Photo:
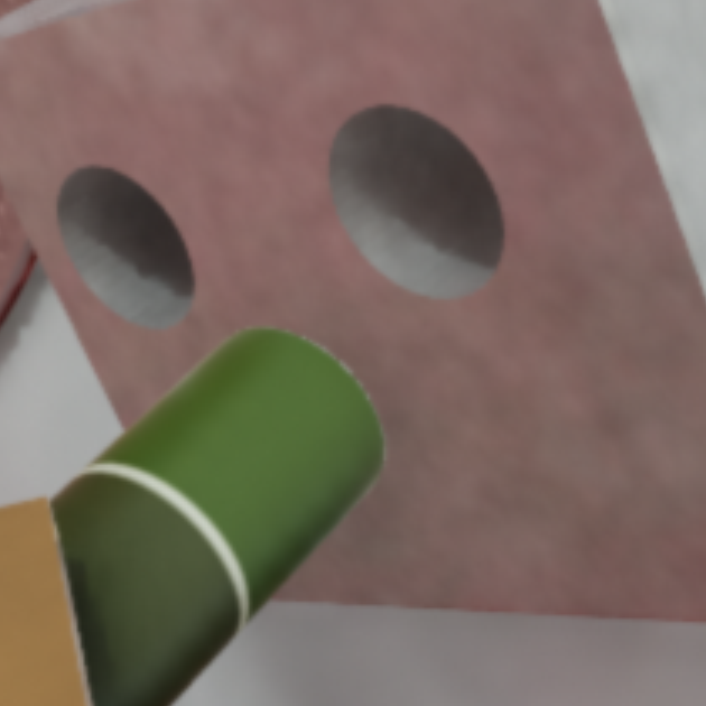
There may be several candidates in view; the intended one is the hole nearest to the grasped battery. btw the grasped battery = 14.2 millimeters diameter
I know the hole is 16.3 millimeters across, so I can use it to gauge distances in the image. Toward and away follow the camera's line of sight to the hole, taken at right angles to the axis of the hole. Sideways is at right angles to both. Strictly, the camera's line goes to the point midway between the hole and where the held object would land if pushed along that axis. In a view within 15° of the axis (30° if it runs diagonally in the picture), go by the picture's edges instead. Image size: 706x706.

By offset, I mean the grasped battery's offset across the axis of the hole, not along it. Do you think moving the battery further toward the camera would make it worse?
Yes
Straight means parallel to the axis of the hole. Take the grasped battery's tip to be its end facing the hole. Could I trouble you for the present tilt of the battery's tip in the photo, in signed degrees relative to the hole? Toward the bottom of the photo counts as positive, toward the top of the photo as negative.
-4°
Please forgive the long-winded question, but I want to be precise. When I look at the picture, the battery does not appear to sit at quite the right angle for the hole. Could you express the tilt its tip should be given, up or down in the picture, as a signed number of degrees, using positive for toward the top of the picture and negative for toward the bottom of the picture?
-4°
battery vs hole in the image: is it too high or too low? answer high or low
low
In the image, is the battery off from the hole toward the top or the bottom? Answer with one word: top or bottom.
bottom
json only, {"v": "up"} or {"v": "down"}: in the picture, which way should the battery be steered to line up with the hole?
{"v": "up"}
